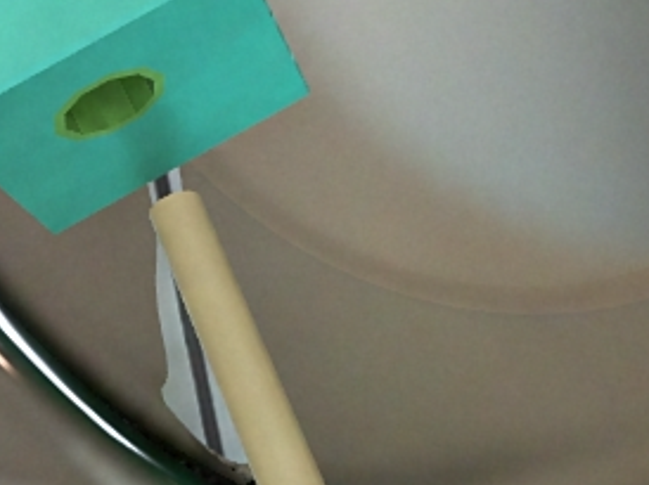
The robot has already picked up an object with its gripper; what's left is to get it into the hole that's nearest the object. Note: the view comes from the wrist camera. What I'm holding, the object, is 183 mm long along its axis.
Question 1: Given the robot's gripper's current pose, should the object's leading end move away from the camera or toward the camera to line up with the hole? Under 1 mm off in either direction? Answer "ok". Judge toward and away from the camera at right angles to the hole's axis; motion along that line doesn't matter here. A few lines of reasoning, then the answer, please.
Leading end at (174, 206), hole at (109, 104)
Gap along the axis ≈ 11.7 mm
Pushed straight in, it lands at (112, 87)
Its miss has a component of 14.7 px toward the camera
Scale that way ≈ 5.34 px/mm
Offset = 14.7 / 5.34 = 2.8 mm
So: away
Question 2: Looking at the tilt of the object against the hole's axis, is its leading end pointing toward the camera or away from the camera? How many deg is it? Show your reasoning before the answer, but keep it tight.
If it were straight, the object would be seen about 69° from end-on
It's seen about 62° from end-on
Its rear end leans 69 - 62 = 7° toward the camera, so its leading end points away from the camera
So: away, 7 degrees
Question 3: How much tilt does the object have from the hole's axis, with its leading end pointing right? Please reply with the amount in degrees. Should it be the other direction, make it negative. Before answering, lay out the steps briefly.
Leading end at (174, 206)
20 mm back along its center line: (265, 423)
If it were straight, that would be at (288, 421)
The difference has a component of 21.4 px left
At about 13.12 px/mm, that's 21.4 / 13.12 = 1.6 mm
Its rear end leans asin(1.6 / 20) = 5° that way, so its leading end points right
So: 5
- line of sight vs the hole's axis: 65 degrees
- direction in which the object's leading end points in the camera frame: [-0.39, -0.85, 0.35]
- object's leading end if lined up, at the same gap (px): (171, 221)
